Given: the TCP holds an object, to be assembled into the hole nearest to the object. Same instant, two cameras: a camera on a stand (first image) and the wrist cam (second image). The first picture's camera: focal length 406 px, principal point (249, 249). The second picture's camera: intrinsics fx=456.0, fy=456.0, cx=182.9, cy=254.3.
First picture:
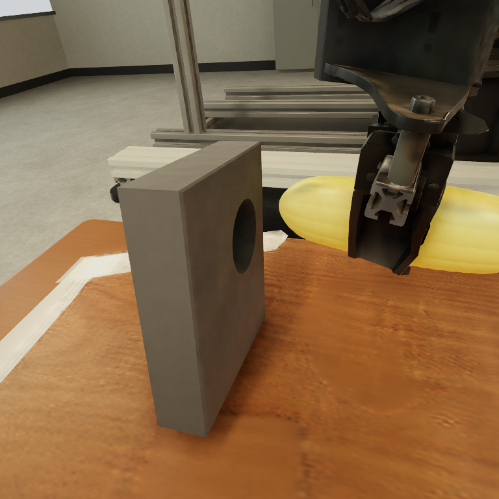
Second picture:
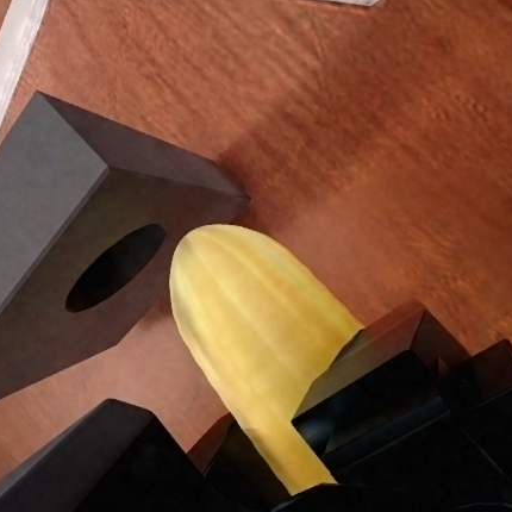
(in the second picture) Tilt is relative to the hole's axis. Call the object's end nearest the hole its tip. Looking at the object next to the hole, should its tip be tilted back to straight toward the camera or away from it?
Its tip should be tilted back away from the camera.
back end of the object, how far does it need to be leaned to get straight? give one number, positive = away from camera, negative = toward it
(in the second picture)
-5°
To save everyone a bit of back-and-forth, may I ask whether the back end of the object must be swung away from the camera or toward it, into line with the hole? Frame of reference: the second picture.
Toward
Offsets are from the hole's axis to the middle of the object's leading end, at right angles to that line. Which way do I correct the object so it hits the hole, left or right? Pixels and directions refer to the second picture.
left
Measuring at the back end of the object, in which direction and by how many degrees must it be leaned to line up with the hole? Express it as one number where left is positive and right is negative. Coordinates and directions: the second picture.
-3°
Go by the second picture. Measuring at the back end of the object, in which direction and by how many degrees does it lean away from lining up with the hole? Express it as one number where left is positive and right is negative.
+3°
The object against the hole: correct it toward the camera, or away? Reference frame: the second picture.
away
